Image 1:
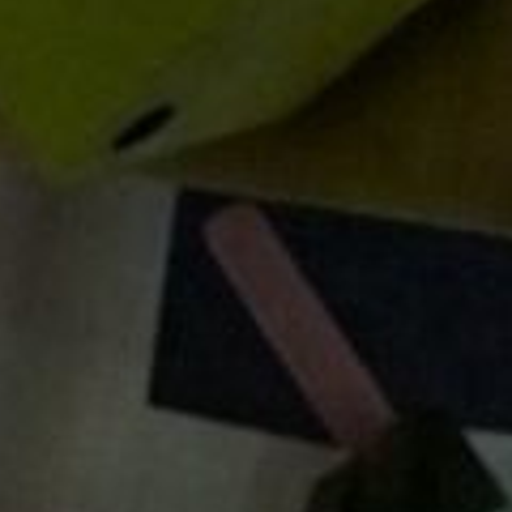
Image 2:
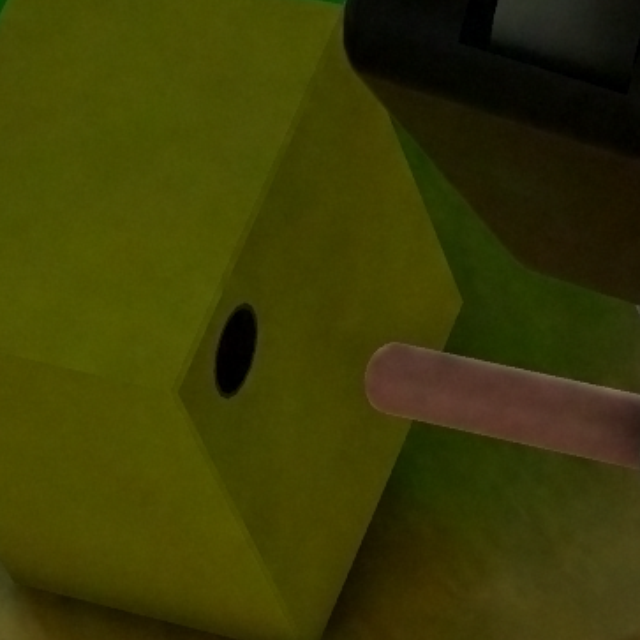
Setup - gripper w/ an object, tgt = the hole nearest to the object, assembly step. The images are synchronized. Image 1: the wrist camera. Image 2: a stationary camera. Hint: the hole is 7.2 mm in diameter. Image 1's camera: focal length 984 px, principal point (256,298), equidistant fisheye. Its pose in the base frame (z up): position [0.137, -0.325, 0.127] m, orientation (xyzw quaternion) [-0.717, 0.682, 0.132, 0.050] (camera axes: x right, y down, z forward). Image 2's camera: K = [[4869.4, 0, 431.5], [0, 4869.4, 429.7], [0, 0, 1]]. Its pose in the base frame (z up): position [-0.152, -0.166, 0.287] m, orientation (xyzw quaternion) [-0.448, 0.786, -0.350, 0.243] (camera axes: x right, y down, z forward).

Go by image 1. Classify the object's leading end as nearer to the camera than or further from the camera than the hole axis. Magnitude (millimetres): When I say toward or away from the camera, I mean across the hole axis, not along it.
further, 0.2 mm

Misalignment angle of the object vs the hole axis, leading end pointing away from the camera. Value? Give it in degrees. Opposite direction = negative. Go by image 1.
+1
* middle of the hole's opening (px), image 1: (143,128)
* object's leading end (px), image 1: (223,212)
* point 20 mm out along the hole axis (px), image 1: (254,294)
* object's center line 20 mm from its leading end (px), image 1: (336,382)
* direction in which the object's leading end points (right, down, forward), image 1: [-0.55, -0.83, 0.07]
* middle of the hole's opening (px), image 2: (236,350)
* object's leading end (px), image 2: (371,373)
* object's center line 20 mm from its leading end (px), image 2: (594,422)
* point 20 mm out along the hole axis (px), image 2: (454,401)
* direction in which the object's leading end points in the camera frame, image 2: [-0.91, -0.20, 0.37]
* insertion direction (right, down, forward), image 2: [-0.91, -0.21, 0.35]
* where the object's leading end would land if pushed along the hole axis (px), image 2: (246,344)
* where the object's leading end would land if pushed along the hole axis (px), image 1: (159,117)
